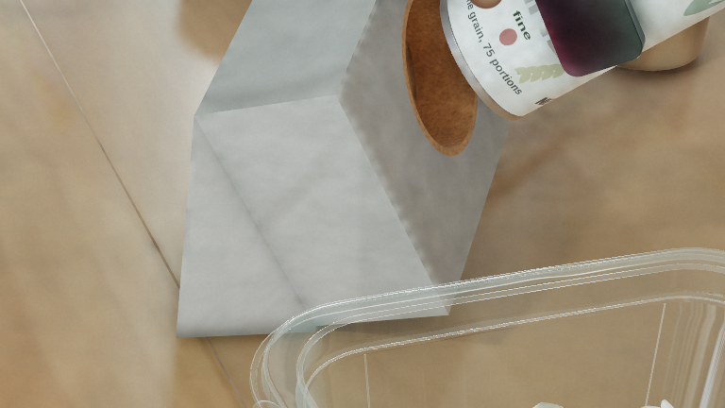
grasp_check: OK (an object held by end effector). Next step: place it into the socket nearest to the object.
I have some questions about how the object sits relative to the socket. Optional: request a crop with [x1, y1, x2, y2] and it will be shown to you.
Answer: [360, 0, 620, 260]
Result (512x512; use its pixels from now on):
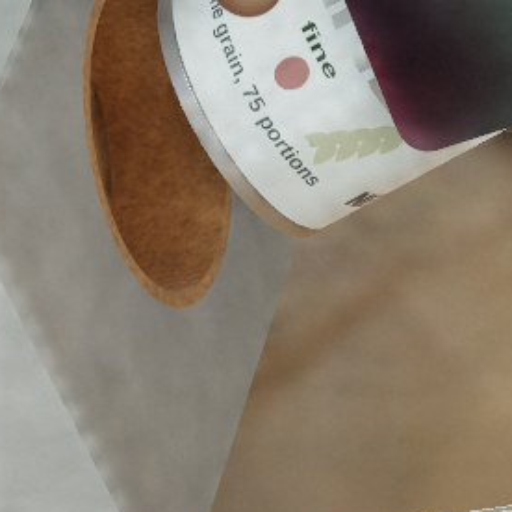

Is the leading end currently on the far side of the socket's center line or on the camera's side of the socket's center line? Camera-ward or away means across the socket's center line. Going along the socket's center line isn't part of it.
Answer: Far side

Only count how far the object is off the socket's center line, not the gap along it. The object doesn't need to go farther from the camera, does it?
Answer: No, it doesn't.

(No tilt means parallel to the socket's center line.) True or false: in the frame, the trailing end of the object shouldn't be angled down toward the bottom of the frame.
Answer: False

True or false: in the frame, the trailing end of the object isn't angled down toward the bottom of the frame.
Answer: True

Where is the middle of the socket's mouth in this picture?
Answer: (160, 132)

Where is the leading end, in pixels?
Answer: (241, 107)

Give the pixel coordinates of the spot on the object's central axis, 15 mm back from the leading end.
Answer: (329, 58)

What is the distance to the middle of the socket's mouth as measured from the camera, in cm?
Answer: 51.0 cm

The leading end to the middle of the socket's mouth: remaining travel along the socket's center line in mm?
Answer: 11.5 mm

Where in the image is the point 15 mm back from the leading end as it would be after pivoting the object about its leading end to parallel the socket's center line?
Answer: (340, 92)

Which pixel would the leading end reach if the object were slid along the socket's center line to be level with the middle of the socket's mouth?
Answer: (168, 119)
